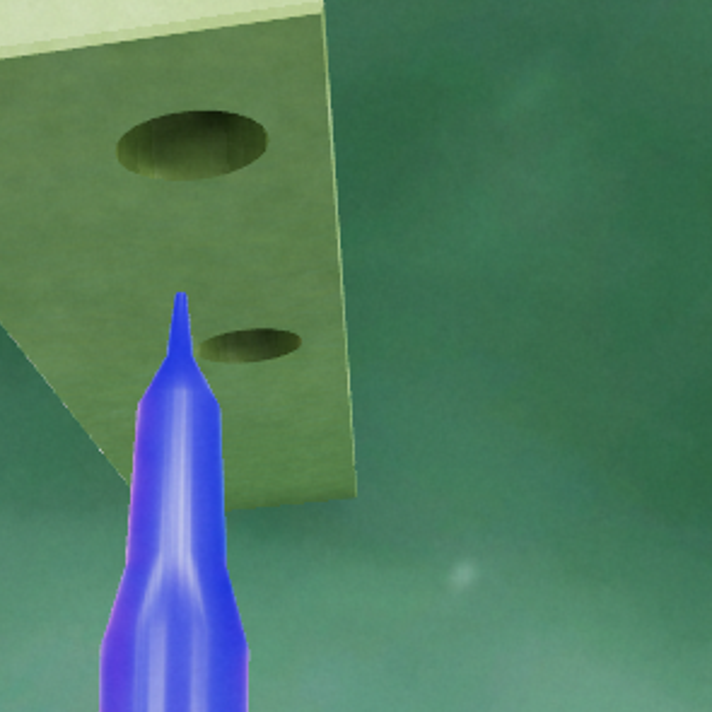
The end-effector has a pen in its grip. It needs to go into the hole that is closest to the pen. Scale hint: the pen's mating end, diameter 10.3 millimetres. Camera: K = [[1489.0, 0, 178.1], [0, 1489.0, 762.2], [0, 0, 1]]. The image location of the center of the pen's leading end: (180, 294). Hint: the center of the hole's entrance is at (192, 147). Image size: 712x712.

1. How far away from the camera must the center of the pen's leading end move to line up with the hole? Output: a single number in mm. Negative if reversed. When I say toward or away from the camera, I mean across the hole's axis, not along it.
5.0

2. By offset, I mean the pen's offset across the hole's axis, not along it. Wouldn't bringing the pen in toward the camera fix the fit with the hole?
No

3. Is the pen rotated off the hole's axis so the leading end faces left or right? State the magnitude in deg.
Right, 5°

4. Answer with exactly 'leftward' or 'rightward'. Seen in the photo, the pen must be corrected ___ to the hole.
rightward

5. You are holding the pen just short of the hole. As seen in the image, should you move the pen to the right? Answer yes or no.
Yes

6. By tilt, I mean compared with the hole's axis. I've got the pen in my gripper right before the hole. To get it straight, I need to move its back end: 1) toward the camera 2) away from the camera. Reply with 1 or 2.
2

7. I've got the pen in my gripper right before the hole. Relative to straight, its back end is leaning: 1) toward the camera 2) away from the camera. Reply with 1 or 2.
1

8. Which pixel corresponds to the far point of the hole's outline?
(194, 180)

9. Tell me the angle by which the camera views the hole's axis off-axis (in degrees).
66°

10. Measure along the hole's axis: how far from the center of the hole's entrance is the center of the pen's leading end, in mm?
13.2 mm

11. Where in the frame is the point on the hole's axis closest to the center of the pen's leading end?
(204, 315)

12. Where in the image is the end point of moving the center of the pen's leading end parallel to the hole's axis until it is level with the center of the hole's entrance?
(167, 119)

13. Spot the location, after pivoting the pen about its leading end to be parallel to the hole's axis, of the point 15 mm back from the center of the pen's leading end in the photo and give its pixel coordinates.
(196, 496)
